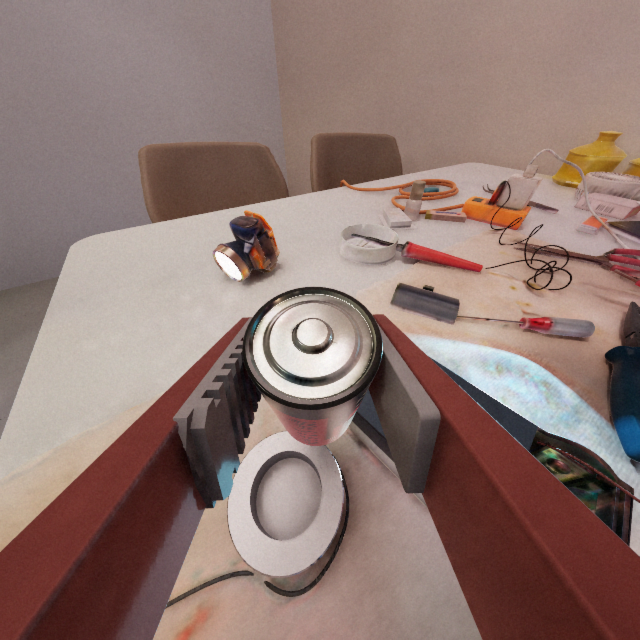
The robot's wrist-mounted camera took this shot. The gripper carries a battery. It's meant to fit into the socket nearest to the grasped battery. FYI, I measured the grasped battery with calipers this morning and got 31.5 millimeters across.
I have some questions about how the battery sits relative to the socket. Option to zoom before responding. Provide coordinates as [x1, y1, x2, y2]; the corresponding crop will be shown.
[80, 240, 470, 630]
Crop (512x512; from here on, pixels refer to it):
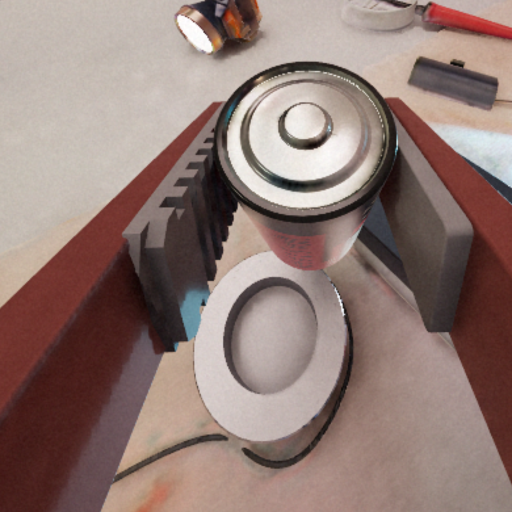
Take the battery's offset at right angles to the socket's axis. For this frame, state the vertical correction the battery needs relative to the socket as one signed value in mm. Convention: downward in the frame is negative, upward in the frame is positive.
-25 mm
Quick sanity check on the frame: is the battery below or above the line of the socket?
Above
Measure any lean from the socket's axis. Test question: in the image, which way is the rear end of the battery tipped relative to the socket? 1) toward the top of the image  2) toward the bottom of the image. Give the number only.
2
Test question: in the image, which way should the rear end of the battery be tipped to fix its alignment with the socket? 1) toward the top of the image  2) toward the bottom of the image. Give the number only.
1
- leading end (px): (310, 216)
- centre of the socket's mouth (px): (270, 328)
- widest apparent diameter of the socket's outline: 119 px
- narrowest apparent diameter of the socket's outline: 93 px
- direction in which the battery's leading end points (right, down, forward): [0.00, 0.58, 0.81]
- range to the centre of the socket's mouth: 13.6 cm
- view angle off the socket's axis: 10°
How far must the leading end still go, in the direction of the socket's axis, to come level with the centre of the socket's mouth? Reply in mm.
Unclear when looking along the axis: about 36 to 51 mm. A side view would help.
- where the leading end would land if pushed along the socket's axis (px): (312, 256)
